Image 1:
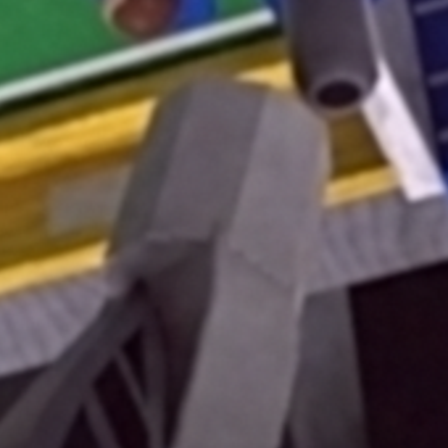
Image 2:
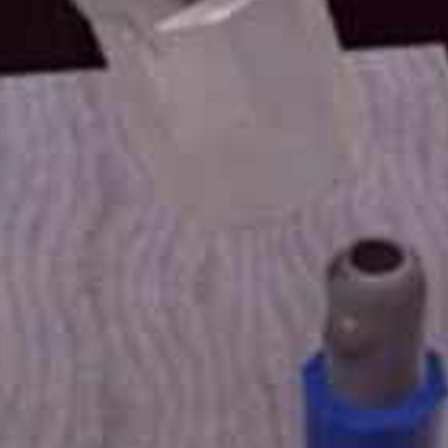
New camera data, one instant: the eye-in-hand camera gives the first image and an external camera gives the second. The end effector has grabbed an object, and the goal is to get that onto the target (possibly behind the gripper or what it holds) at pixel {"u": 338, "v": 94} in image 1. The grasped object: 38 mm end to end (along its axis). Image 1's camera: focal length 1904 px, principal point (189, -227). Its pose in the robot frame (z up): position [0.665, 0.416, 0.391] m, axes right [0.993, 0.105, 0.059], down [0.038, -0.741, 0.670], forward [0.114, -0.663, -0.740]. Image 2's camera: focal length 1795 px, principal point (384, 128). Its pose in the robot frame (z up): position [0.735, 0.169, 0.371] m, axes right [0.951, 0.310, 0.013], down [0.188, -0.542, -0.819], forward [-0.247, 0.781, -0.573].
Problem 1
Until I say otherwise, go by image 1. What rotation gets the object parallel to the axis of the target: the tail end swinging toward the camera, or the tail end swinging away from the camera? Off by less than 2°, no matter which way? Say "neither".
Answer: Away
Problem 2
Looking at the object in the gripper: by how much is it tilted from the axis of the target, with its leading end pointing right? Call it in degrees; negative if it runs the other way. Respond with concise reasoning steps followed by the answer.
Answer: Leading end at (242, 135)
20 mm back along its center line: (191, 320)
If it were straight, that would be at (261, 330)
The difference has a component of 68.2 px left
At about 12.04 px/mm, that's 68.2 / 12.04 = 5.7 mm
Its tail end leans asin(5.7 / 20) = 17° that way, so its leading end points right
Final answer: 17
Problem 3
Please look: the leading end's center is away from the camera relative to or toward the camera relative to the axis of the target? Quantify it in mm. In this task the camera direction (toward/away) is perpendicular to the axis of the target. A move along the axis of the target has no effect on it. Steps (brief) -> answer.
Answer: Image 1: leading end at (242, 135), target at (338, 94)
Image 2: leading end at (267, 171), target at (376, 257)
Let g be the gap along the axis, d the offset away from image 1's camera, and s the offset to the right in image 1
s ≈ -9.3 mm
In image 1 it looks 2.4 mm out along the axis: 0.79 g + 0.61 d + 0.02 s = 2.4
In image 2 it looks 6.8 mm out along the axis: 0.78 g - 0.63 d - 0.06 s = 6.8
Solving: g = 5.6 mm, d = -3.0 mm
Final answer: Toward, 3.0 mm
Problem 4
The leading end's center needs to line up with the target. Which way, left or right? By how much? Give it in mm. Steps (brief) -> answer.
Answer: Leading end at (242, 135), target at (338, 94)
Gap along the axis ≈ 5.6 mm
Pushed straight on, it lands at (237, 86)
Its miss has a component of 99.2 px left
Scale that way ≈ 10.71 px/mm
Offset = 99.2 / 10.71 = 9.3 mm
Final answer: Right, 9.3 mm
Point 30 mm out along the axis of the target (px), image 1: (381, 385)
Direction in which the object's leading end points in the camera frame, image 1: [0.23, -0.63, 0.74]
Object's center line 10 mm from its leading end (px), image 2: (229, 65)
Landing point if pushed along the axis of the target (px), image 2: (268, 225)
